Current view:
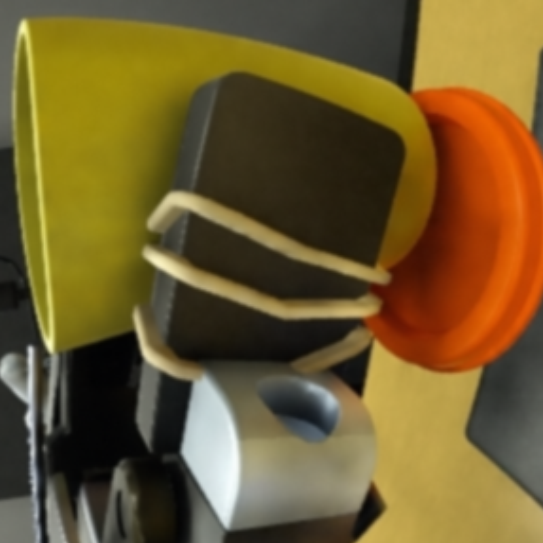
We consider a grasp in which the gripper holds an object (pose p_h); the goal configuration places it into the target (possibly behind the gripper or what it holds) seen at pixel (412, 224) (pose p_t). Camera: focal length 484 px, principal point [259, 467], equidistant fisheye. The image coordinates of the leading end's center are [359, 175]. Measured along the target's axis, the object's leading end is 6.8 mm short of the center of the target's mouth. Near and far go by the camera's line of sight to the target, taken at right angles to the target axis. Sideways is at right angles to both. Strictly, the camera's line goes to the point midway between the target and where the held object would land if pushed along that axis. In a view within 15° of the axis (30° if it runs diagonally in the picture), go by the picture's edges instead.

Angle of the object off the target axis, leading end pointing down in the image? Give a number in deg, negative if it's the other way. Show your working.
Leading end at [359, 175]
50 mm back along its center line: [53, 183]
If it were straight, that would be at [51, 171]
The difference has a component of 14.8 px down in the image
At about 6.87 px/mm, that's 14.8 / 6.87 = 2.2 mm
Its rear end leans asin(2.2 / 50) = 3° that way, so its leading end points up in the image
=> -3

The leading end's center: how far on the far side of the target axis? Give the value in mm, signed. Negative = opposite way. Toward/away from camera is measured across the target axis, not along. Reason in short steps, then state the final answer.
Leading end at [359, 175], target at [412, 224]
Gap along the axis ≈ 6.8 mm
Pushed straight in, it lands at [391, 180]
Its miss has a component of 25.7 px away from the camera
Scale that way ≈ 3.36 px/mm
Offset = 25.7 / 3.36 = 7.6 mm
=> 7.6

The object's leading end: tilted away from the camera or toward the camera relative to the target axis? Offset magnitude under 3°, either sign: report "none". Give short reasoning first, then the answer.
If it were straight, the object would be seen about 59° from end-on
It's seen about 50° from end-on
Its rear end leans 59 - 50 = 9° toward the camera, so its leading end points away from the camera
=> away
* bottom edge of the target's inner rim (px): [397, 333]
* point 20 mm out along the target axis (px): [305, 214]
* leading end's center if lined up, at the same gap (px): [379, 220]
